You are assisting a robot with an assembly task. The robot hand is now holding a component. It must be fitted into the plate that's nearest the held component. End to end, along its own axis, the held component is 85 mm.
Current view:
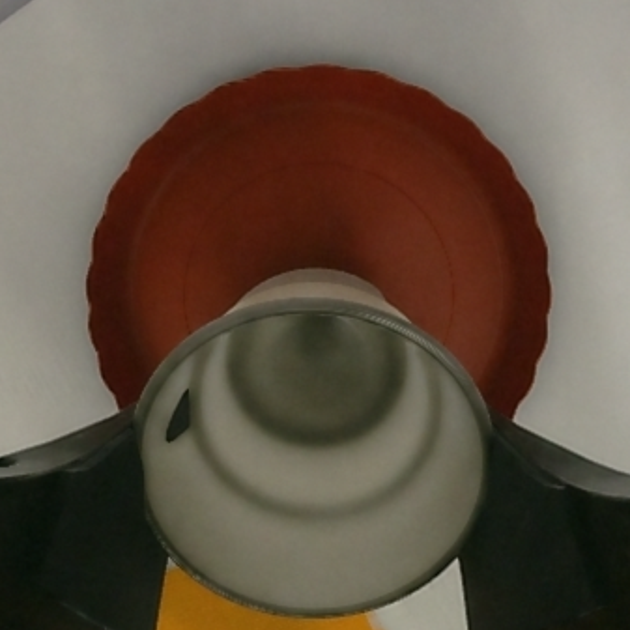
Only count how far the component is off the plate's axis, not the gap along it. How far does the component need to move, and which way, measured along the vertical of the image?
17 mm toward the top

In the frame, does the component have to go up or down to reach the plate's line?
It has to go up in the frame.
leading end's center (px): (315, 362)
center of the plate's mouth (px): (318, 312)
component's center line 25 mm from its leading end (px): (314, 387)
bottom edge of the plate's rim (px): (319, 518)
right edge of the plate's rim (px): (546, 312)
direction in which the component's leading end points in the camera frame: [-0.01, -0.25, 0.97]

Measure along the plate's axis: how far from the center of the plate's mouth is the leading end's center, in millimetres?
Can't tell exactly from nearly end-on: about 0 to 11 mm. A side view would help.
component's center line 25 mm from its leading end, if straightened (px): (315, 386)
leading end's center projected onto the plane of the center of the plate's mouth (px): (315, 359)
